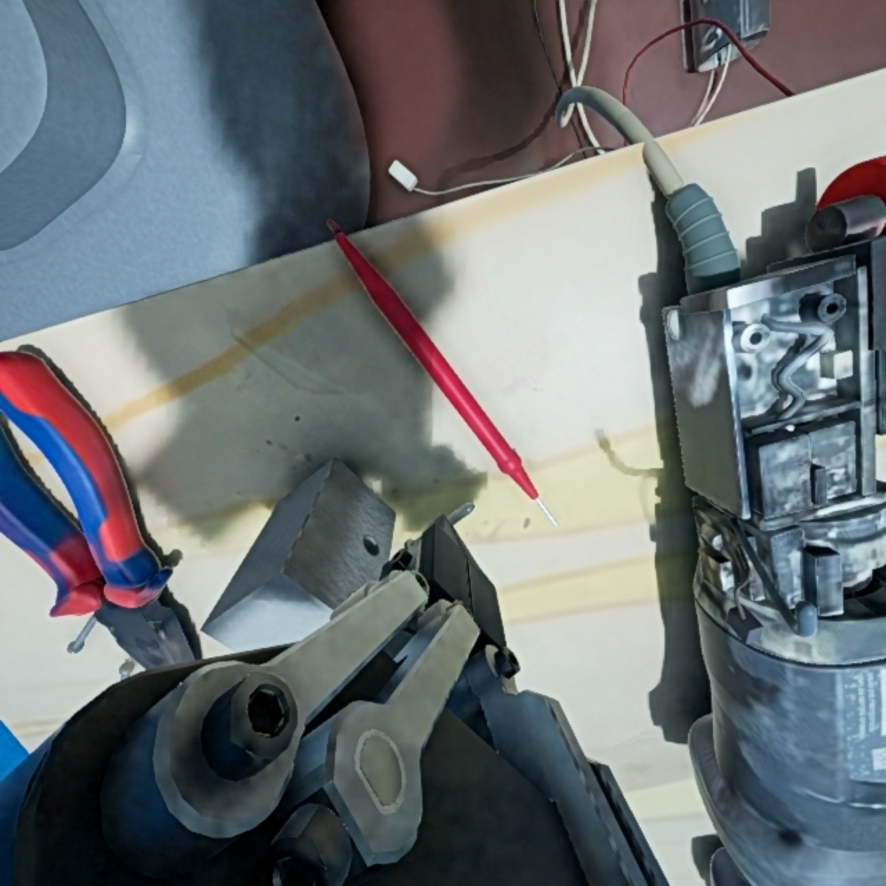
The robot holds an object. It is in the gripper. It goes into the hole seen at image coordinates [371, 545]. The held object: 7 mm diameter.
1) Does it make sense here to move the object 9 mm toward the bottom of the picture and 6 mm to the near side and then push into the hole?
Not yet. That move goes the wrong way. Swing the object's rear end 4° to the far side, pivoting on its leading end. Move the object 9 mm toward the top of the picture and 6 mm to the near side. Then slide it straight in.
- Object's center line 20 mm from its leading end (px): (447, 522)
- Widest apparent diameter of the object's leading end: 18 px
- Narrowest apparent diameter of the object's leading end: 10 px
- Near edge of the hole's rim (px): (365, 548)
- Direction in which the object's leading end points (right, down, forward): [-0.74, 0.59, 0.33]
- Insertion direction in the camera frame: [-0.78, 0.56, 0.27]
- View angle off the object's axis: 57°
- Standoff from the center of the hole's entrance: 8 mm
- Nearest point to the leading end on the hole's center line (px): (388, 534)
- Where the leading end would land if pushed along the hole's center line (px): (391, 561)
